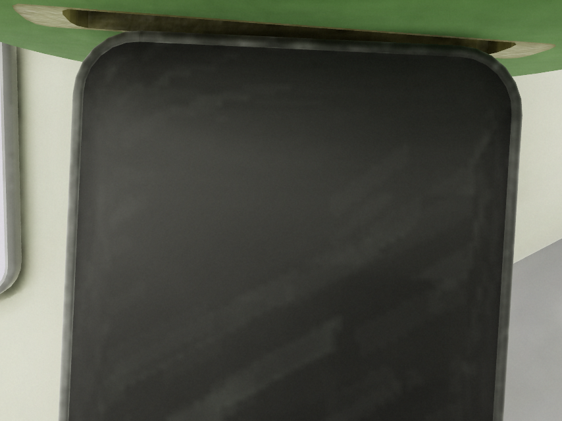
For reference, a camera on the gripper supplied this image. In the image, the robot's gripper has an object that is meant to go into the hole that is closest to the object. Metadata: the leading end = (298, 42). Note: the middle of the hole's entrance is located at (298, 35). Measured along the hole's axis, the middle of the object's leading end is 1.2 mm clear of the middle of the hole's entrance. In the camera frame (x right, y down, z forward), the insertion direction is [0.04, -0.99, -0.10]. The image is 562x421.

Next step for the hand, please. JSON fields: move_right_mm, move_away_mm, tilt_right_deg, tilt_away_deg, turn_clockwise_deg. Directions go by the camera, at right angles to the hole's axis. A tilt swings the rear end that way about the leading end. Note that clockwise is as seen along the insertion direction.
{"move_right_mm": -0.2, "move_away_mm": 0.1, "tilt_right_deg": 1, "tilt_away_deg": 4, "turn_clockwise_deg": 9}
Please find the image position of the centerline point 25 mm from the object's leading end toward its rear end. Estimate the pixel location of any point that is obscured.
(291, 186)
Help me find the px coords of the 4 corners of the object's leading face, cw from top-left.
(107, 24), (494, 42), (472, 58), (126, 42)
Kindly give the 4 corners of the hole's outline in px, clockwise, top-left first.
(56, 8), (523, 43), (486, 56), (74, 27)
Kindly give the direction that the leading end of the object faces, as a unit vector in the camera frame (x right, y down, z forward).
[0.05, -1.00, -0.02]
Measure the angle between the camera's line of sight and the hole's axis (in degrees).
77
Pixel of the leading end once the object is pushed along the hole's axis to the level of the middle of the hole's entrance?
(299, 35)
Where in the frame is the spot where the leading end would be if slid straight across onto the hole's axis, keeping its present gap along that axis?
(297, 42)
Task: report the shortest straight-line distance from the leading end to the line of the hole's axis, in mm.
0.2
